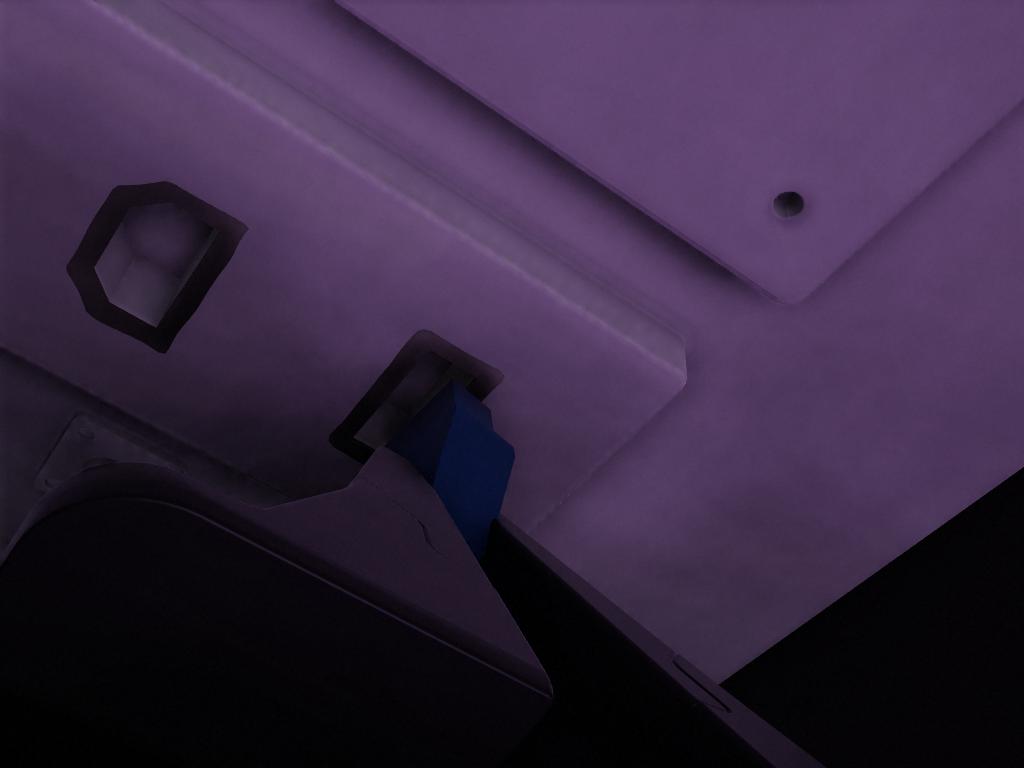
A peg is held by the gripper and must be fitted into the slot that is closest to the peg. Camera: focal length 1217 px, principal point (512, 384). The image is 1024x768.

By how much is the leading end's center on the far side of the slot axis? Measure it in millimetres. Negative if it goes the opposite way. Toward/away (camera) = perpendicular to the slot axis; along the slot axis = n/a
0.4

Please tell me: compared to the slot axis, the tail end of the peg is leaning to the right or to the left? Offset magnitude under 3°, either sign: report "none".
right

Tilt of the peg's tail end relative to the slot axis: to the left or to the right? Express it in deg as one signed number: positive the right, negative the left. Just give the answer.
6

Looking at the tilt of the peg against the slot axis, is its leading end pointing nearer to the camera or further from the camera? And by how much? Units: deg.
further, 14°

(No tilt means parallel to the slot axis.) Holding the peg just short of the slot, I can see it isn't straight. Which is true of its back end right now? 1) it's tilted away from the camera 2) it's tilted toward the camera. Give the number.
2

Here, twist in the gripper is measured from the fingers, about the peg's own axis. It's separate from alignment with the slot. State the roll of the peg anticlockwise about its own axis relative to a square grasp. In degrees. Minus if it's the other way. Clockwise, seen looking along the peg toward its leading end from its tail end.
-8

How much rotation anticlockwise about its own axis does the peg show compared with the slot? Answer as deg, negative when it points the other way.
-8

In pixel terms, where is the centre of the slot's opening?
(412, 410)

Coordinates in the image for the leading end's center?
(421, 443)

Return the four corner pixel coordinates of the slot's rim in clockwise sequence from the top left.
(429, 348), (479, 378), (396, 467), (348, 440)

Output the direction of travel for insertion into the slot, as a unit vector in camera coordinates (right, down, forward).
[0.06, -0.62, 0.78]

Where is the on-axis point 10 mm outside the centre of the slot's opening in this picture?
(401, 462)

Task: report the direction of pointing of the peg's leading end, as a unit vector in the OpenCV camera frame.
[-0.09, -0.44, 0.89]

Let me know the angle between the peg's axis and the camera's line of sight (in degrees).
29°

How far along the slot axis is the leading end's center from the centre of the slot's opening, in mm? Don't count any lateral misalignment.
5.5 mm

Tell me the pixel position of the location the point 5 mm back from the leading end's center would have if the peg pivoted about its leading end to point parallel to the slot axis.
(416, 470)

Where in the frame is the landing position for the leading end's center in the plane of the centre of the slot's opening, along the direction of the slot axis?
(426, 415)
